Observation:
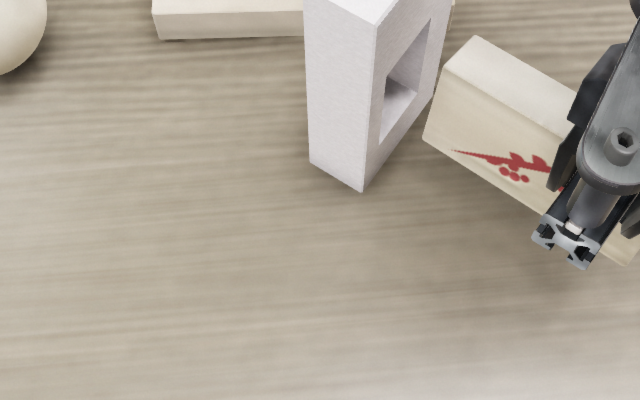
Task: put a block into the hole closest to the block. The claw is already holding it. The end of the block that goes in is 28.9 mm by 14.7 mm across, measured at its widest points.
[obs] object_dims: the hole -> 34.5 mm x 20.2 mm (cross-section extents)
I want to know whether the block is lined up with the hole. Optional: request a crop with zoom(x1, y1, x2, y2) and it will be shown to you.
zoom(330, 0, 580, 250)
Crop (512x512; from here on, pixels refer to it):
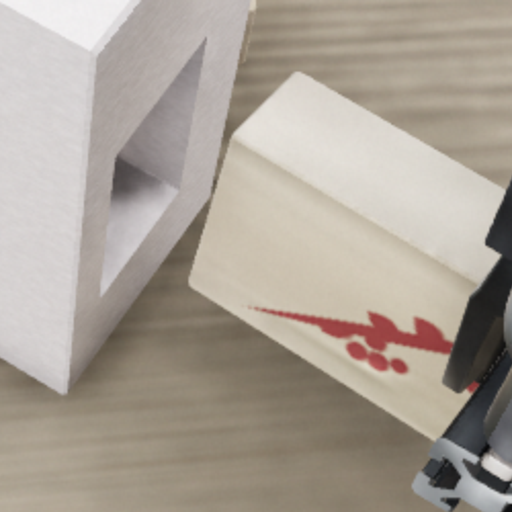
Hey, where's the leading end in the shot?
(238, 181)
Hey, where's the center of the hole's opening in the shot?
(150, 174)
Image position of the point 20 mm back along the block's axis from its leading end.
(373, 263)
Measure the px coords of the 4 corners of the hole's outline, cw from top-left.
(207, 34), (179, 190), (99, 300), (115, 156)
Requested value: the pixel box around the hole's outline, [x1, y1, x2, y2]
[99, 34, 207, 300]
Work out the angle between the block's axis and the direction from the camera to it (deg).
76
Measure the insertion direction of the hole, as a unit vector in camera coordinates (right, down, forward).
[-0.83, -0.51, 0.24]
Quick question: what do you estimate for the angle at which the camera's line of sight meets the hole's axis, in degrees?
77
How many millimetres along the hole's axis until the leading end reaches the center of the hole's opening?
9 mm
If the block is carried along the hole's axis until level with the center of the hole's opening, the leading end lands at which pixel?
(178, 147)
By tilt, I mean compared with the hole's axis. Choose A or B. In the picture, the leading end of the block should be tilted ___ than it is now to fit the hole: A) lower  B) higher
A
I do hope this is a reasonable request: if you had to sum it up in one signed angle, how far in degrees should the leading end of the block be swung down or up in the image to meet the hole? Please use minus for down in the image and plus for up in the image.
-2°
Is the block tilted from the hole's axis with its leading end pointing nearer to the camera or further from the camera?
Further
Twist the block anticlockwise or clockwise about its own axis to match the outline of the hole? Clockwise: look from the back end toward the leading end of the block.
Anticlockwise
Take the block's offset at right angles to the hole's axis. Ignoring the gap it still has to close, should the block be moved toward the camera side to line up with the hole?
Yes
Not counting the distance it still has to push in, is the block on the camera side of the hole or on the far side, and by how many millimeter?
On the far side, 6 mm.
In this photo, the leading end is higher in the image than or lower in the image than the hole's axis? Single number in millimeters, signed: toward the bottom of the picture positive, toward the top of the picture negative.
-5
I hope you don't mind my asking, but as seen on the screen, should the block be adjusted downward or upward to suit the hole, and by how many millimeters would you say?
Downward, 5 mm
